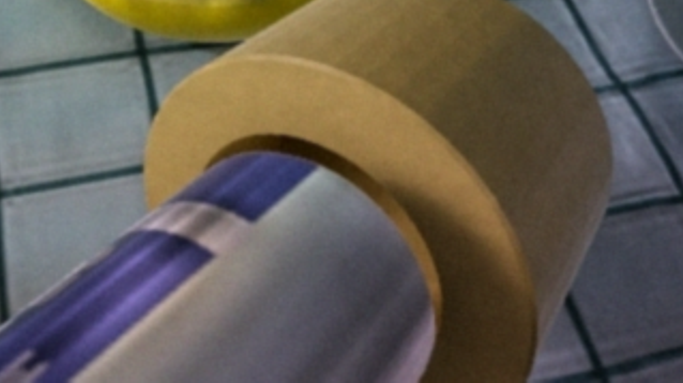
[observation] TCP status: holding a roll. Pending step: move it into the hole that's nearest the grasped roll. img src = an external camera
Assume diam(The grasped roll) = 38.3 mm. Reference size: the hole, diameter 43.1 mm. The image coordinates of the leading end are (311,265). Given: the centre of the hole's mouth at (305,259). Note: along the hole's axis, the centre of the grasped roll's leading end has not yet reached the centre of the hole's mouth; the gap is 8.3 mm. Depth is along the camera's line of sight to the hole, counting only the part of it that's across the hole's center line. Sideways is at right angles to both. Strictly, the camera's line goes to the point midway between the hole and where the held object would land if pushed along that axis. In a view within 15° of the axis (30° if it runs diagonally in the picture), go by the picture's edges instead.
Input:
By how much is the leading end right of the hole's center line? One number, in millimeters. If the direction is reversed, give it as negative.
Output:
1.1

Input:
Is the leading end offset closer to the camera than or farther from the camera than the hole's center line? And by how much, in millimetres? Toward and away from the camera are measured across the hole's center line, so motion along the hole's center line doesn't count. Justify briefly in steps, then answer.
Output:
Leading end at (311,265), hole at (305,259)
Gap along the axis ≈ 8.3 mm
Pushed straight in, it lands at (339,234)
Its miss has a component of 41.9 px closer to the camera
Scale that way ≈ 4.54 px/mm
Offset = 41.9 / 4.54 = 9.2 mm
So: closer, 9.2 mm

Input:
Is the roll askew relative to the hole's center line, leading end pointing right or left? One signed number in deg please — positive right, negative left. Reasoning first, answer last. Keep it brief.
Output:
Leading end at (311,265)
10 mm back along its center line: (270,308)
If it were straight, that would be at (271,308)
The difference has a component of 0.8 px left
At about 8.03 px/mm, that's 0.8 / 8.03 = 0.1 mm
Its tail end leans asin(0.1 / 10) = 1° that way, so its leading end points right
So: 1
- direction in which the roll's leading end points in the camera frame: [0.62, -0.38, 0.68]
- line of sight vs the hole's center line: 48 degrees
